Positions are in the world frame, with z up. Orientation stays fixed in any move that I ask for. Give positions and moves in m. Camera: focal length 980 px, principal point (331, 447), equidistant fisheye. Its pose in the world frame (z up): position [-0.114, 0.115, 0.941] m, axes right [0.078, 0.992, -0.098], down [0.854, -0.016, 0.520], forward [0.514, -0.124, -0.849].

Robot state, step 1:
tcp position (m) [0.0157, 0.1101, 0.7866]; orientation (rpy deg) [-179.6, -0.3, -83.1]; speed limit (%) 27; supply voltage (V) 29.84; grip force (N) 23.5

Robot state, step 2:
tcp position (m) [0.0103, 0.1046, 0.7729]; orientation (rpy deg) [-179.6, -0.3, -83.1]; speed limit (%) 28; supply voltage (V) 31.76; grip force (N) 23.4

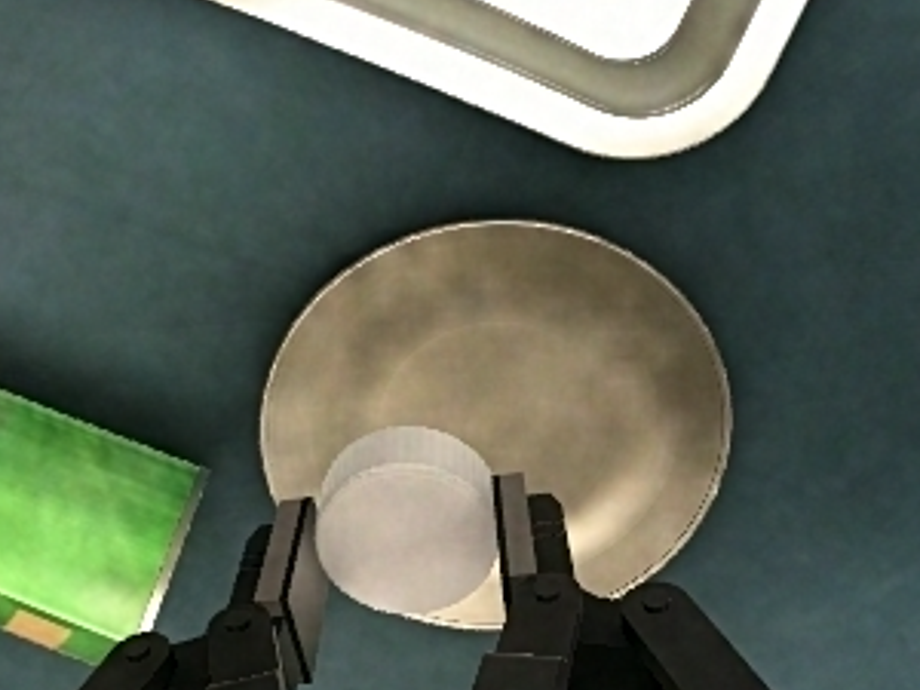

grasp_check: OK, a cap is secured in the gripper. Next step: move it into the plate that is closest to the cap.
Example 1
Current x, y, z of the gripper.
[0.0103, 0.1046, 0.7729]
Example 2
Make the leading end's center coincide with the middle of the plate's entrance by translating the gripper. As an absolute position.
[0.0287, 0.1268, 0.7215]
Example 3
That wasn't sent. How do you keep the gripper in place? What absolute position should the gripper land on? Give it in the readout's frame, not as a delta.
[0.0103, 0.1046, 0.7729]
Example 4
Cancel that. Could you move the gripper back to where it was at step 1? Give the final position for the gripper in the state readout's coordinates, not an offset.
[0.0157, 0.1101, 0.7866]
